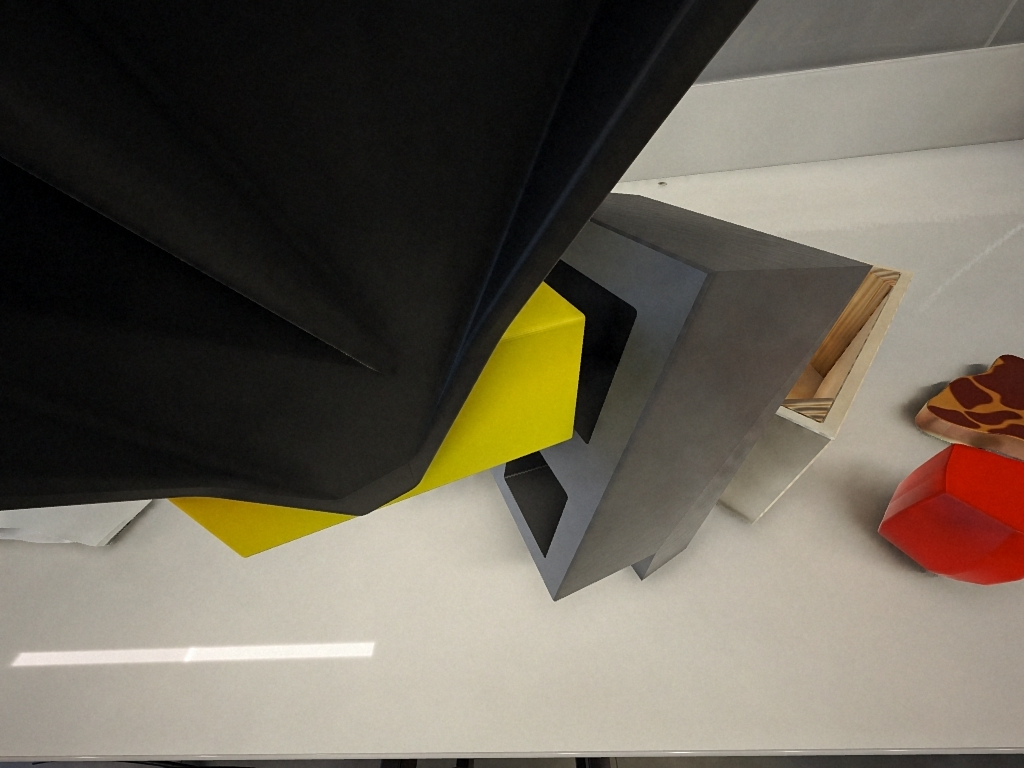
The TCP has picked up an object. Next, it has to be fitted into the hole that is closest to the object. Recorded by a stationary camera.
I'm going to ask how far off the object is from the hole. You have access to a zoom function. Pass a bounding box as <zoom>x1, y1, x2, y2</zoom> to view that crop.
<zoom>370, 190, 710, 530</zoom>
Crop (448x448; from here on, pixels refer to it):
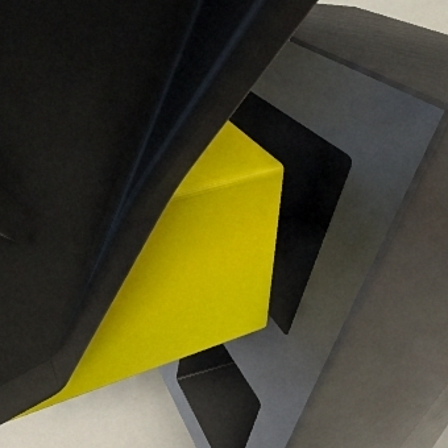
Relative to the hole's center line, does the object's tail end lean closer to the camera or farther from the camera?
Farther
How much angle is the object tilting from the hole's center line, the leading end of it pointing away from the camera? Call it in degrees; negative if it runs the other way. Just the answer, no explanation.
-7
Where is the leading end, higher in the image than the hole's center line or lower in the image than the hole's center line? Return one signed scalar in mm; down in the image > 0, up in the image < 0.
0
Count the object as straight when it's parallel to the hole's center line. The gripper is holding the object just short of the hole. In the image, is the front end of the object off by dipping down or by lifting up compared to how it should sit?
up
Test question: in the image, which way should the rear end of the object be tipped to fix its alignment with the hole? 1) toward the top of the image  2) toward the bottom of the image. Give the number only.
1
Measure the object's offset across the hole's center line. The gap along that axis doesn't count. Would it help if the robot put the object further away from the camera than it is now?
No
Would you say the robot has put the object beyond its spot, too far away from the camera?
Yes
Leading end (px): (227, 205)
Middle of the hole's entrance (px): (257, 204)
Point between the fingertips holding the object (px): (11, 307)
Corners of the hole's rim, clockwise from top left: (229, 77), (354, 158), (286, 337), (202, 230)
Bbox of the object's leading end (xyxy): [188, 84, 287, 328]
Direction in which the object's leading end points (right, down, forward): [0.92, -0.28, 0.27]
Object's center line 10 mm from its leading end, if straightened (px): (170, 212)
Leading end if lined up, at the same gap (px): (233, 207)
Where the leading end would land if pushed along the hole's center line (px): (252, 202)
